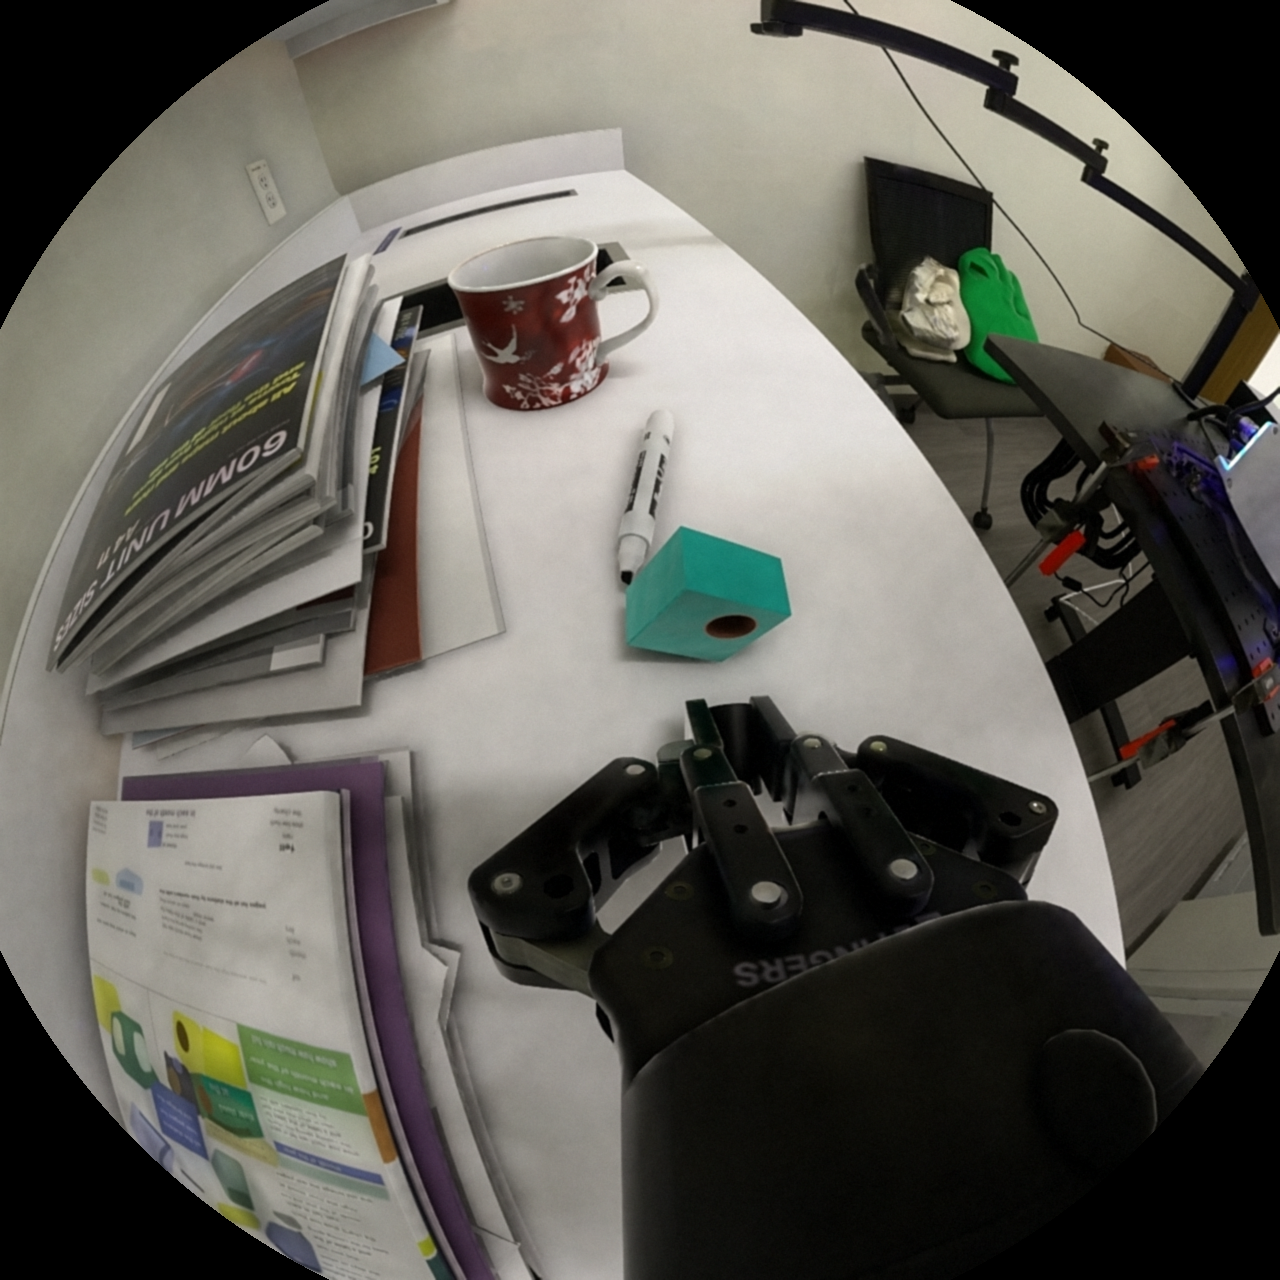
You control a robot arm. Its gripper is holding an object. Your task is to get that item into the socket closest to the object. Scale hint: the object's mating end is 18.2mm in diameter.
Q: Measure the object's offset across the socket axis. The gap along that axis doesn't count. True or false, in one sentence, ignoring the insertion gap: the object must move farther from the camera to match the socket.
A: False, it must not move farther from the camera.
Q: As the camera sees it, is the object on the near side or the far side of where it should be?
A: the far side
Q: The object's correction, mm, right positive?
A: 3.5 mm
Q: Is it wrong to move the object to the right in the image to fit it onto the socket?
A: No
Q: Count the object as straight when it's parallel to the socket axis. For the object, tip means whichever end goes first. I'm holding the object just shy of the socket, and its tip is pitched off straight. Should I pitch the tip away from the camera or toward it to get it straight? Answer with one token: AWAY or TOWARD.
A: AWAY
